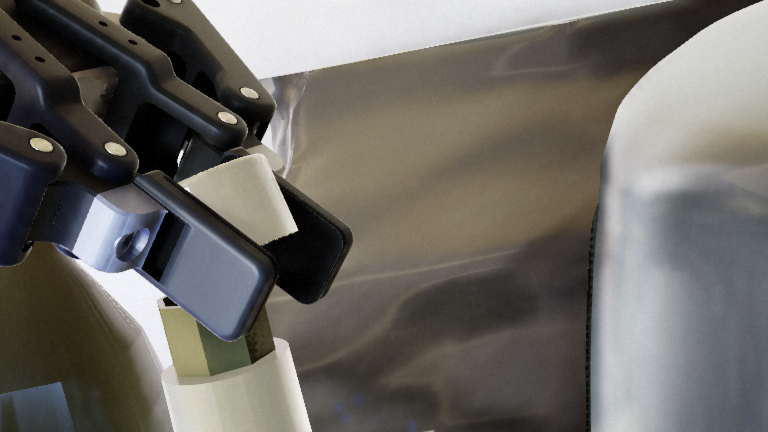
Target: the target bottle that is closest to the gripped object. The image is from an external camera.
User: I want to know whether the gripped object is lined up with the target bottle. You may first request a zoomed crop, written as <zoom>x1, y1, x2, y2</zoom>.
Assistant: <zoom>90, 80, 390, 380</zoom>
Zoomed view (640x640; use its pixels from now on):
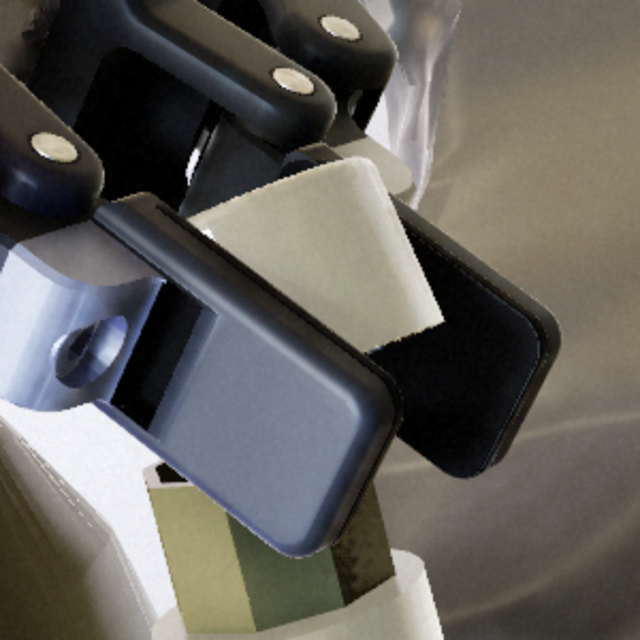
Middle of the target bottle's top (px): [249, 450]
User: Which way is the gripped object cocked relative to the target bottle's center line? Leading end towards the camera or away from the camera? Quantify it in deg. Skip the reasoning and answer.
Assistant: 13 degrees towards
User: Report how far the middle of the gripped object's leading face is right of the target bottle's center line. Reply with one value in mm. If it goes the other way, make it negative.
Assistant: 8.6
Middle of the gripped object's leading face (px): [312, 376]
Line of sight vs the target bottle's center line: 77 degrees
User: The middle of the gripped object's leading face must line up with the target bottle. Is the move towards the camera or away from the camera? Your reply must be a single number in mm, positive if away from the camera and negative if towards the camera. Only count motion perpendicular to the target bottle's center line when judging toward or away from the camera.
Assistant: 3.9
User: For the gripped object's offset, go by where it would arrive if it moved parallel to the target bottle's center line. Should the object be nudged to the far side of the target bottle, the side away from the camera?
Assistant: Yes
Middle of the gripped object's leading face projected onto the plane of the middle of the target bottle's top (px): [328, 438]
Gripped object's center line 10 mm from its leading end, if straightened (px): [290, 287]
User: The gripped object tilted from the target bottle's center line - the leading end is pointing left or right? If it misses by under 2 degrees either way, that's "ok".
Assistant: Right
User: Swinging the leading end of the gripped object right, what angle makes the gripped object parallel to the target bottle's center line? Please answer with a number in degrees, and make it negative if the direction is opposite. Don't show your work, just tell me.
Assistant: -9
